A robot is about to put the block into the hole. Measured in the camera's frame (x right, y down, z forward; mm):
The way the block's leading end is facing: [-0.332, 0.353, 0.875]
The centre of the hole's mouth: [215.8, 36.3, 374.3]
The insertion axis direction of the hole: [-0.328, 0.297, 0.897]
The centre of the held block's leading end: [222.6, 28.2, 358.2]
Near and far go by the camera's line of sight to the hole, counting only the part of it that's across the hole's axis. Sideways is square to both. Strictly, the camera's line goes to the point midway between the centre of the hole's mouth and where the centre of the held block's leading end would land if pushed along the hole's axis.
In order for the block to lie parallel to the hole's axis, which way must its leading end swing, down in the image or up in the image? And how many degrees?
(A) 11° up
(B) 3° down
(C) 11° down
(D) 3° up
D
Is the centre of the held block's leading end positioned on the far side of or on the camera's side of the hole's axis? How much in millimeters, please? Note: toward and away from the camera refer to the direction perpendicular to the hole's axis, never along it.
1.3 mm to the far side
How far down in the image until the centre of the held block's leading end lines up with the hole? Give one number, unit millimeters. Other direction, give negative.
2.4
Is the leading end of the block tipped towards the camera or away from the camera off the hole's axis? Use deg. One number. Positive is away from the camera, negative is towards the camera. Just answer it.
-1
